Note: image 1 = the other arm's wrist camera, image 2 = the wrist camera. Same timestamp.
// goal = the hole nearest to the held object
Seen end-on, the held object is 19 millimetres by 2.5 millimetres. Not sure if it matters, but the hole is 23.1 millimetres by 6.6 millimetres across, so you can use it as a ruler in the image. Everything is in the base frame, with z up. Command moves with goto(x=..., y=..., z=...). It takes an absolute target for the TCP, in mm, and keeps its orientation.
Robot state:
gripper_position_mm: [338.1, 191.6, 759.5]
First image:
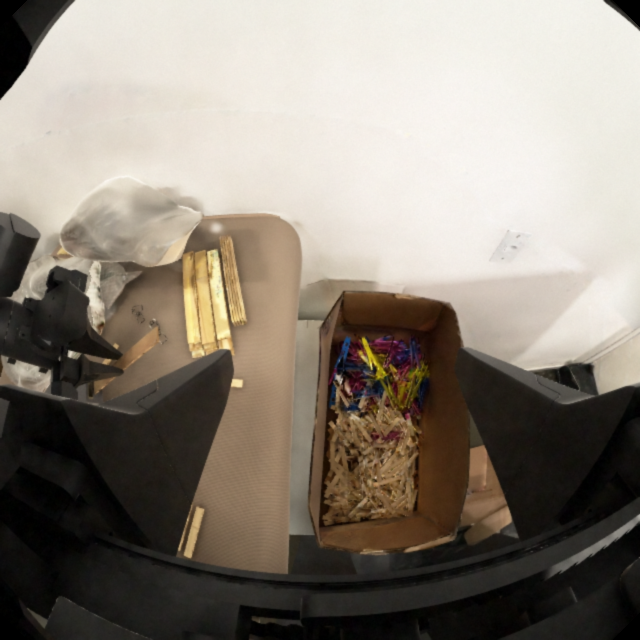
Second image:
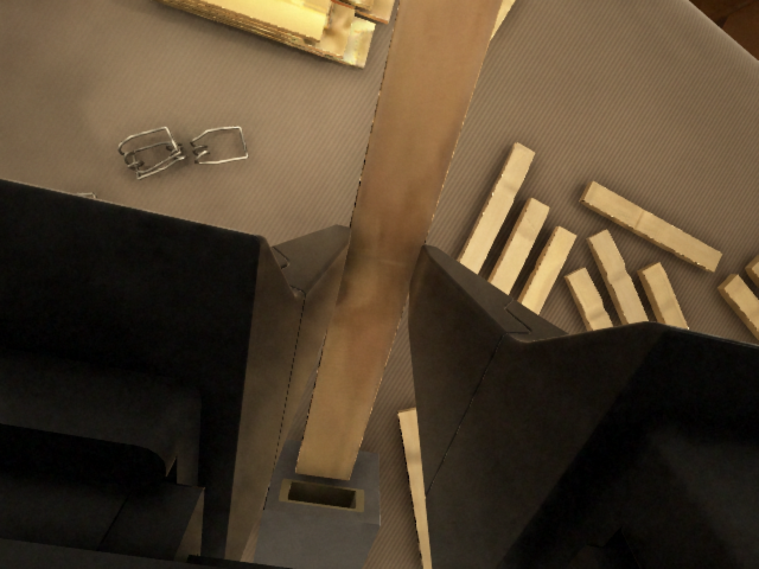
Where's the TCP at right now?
[338.1, 191.6, 759.5]

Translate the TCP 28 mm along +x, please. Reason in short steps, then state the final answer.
Now at [338.1, 191.6, 759.5]
Move by [28.0, 0.0, 0.0]
x: 338.1 + 28.0 = 366.1
y: 191.6 + 0.0 = 191.6
z: 759.5 + 0.0 = 759.5
Final answer: goto(x=366.1, y=191.6, z=759.5)
